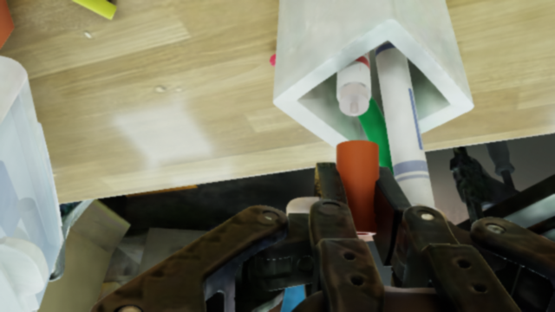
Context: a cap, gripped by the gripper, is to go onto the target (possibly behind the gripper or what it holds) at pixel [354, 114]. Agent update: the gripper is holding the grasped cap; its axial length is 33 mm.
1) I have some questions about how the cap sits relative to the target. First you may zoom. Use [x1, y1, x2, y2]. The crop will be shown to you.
[290, 60, 470, 240]
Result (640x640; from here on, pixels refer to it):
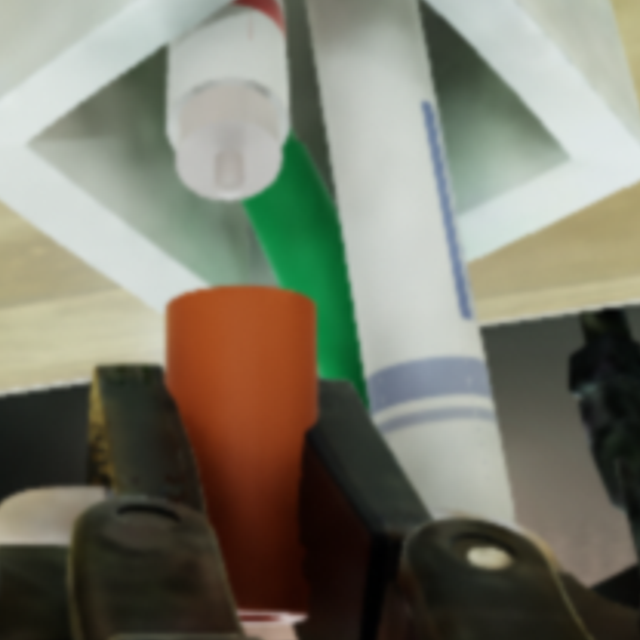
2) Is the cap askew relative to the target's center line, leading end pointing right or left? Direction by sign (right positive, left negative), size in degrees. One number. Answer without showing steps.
3
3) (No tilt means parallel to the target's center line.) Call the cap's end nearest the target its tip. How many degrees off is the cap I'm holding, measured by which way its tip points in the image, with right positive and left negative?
3°
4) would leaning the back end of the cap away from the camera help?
no
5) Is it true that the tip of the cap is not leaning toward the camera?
No
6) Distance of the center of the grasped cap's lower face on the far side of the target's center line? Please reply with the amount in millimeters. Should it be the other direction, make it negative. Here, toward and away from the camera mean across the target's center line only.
0.3
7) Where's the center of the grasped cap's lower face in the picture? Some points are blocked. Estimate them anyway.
[239, 306]
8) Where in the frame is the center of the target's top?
[229, 193]
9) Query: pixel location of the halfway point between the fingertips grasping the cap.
[218, 450]
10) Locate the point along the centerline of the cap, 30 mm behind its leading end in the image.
[241, 589]
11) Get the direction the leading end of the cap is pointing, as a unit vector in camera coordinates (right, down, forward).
[0.04, -0.97, 0.26]
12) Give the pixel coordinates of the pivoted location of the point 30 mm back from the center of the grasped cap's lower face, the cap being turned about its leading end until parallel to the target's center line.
[257, 556]
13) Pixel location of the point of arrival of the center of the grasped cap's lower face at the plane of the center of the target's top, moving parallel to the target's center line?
[232, 194]
